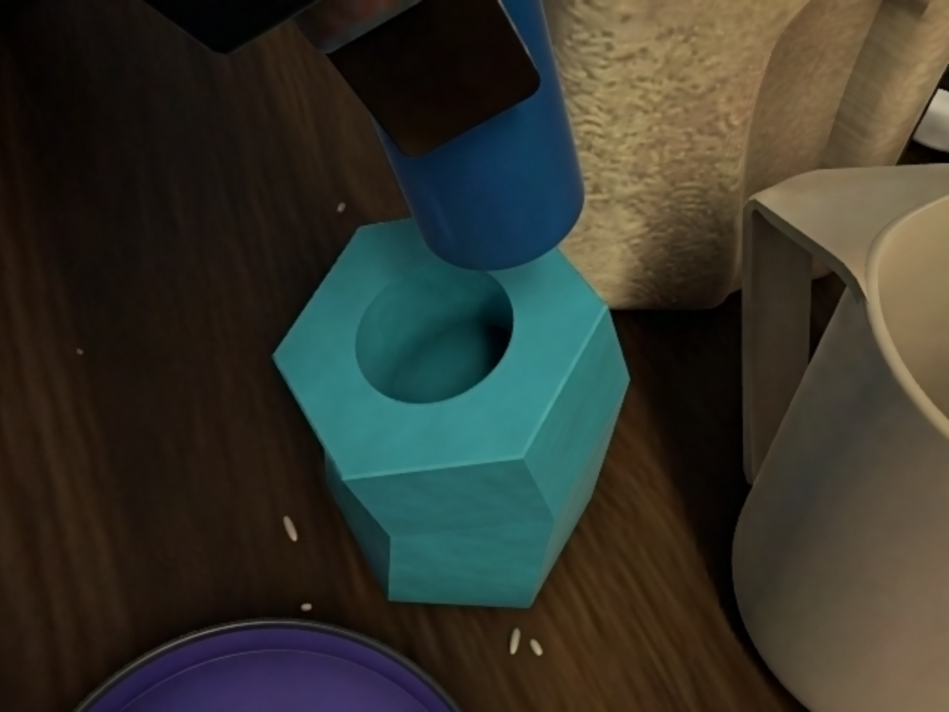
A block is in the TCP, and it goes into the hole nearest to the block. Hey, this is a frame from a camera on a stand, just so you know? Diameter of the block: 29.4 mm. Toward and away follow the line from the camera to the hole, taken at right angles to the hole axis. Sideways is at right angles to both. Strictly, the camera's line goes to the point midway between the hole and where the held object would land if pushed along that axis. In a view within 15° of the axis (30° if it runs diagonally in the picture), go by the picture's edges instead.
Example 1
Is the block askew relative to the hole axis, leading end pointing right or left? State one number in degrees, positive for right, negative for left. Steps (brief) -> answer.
Leading end at [501, 206]
10 mm back along its center line: [488, 166]
If it were straight, that would be at [486, 169]
The difference has a component of 2.9 px right
At about 6.06 px/mm, that's 2.9 / 6.06 = 0.5 mm
Its back end leans asin(0.5 / 10) = 3° that way, so its leading end points left
=> -3

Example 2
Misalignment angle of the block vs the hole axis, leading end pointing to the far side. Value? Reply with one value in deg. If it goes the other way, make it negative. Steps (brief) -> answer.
If it were straight, the block would be seen about 41° from end-on
It's seen about 44° from end-on
Its back end leans 44 - 41 = 3° to the far side, so its leading end points to the near side
=> -3

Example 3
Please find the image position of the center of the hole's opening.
[433, 330]

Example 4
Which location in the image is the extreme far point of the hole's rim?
[407, 272]

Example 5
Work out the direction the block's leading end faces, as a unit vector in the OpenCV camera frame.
[0.24, 0.57, 0.79]

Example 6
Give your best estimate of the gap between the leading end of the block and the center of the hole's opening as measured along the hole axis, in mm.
27.2 mm

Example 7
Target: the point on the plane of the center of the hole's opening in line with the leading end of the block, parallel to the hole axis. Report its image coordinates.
[535, 294]

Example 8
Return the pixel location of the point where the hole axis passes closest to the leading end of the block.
[387, 248]
